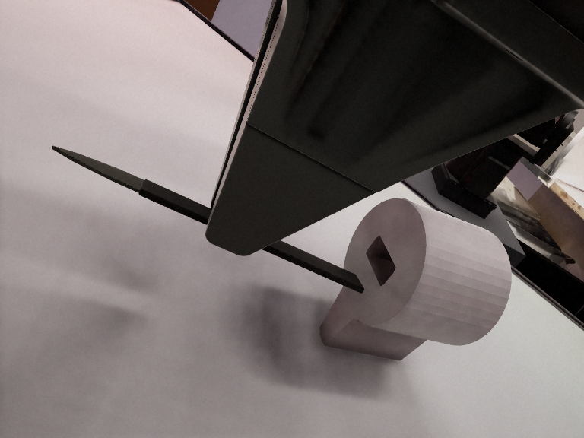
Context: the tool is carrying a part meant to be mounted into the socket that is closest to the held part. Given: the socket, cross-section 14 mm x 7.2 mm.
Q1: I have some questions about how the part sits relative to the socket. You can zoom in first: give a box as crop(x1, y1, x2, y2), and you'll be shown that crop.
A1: crop(260, 200, 440, 380)
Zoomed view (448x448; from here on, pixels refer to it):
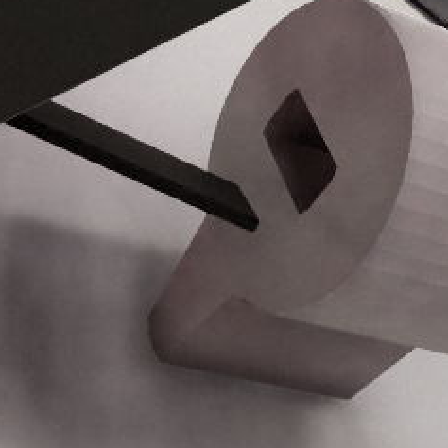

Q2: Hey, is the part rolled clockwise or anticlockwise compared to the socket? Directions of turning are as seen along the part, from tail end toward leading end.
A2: Anticlockwise

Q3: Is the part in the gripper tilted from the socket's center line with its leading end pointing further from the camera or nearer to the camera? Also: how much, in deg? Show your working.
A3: If it were straight, the part would be seen about 56° from end-on
It's seen about 62° from end-on
Its tail end leans 62 - 56 = 6° further from the camera, so its leading end points nearer to the camera
Final answer: 6° nearer

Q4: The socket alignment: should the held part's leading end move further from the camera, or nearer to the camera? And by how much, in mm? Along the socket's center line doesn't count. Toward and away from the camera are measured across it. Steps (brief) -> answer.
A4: Leading end at [246, 209], socket at [298, 149]
Gap along the axis ≈ 4.9 mm
Pushed straight in, it lands at [283, 219]
Its miss has a component of 4.1 px nearer to the camera
Scale that way ≈ 5.54 px/mm
Offset = 4.1 / 5.54 = 0.7 mm
Final answer: 0.7 mm further

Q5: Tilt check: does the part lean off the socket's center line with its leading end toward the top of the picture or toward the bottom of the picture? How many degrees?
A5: 8° down
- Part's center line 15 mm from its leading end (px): [126, 155]
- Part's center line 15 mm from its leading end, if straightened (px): [126, 176]
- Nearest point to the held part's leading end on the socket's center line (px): [262, 138]
